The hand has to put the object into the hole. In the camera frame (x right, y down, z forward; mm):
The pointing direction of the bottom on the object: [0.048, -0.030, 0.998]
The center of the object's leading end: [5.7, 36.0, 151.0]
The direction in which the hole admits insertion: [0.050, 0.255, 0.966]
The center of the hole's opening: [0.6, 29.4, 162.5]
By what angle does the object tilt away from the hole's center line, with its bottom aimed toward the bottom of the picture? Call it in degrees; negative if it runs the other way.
-16
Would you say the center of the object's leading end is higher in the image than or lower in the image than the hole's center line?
lower
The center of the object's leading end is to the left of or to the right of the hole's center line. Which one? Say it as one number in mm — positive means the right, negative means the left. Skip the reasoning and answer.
6
